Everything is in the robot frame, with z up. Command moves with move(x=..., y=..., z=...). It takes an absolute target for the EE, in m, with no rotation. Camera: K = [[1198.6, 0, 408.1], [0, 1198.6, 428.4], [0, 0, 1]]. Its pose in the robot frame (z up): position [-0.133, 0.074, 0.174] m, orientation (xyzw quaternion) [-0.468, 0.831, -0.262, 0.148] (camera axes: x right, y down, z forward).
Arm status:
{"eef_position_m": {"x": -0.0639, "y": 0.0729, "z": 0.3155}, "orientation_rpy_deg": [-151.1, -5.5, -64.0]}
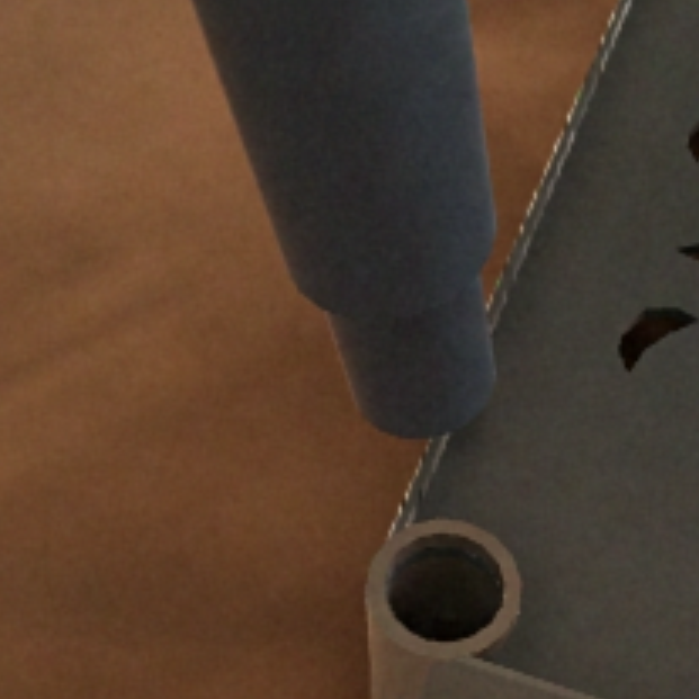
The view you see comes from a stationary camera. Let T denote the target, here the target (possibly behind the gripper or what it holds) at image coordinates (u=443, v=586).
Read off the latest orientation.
[-151.1, -5.5, -64.0]
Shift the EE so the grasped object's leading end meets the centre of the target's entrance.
move(x=-0.0679, y=0.0724, z=0.2832)
